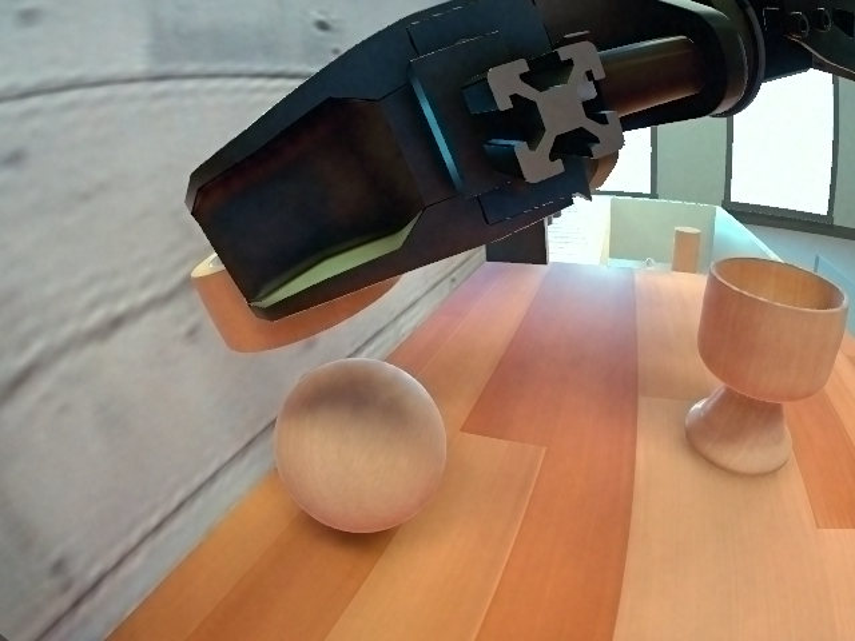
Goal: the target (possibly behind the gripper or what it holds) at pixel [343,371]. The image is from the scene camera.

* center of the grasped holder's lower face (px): (313, 296)
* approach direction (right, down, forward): [0.08, 0.91, 0.41]
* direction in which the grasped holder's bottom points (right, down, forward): [0.31, 0.85, 0.43]
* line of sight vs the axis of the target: 60.7°
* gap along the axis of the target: 16.1 mm
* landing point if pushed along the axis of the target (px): (327, 364)
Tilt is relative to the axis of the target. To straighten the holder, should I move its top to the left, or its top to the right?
Top to the right
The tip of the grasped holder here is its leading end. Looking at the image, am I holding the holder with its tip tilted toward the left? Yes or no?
No
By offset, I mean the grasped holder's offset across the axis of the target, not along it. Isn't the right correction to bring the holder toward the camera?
Yes
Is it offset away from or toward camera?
Away
